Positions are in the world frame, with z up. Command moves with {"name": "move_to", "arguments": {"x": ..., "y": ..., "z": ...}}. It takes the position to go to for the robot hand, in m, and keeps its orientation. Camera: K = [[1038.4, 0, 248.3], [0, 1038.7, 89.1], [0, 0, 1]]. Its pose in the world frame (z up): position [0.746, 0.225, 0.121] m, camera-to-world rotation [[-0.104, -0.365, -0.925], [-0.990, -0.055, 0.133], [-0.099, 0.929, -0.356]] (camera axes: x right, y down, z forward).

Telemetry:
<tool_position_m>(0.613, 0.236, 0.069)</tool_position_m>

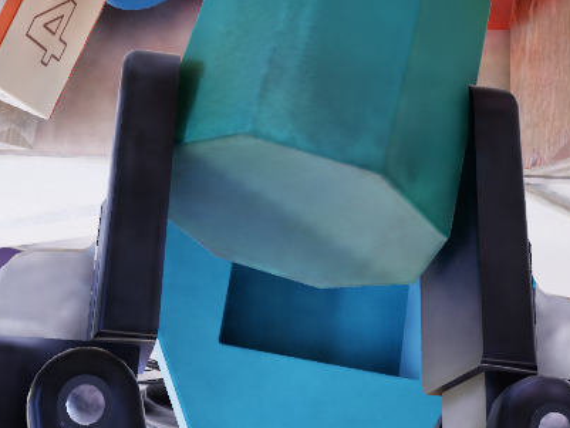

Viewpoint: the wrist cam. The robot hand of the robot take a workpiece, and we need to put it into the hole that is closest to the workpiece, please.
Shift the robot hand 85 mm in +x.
{"name": "move_to", "arguments": {"x": 0.698, "y": 0.236, "z": 0.069}}
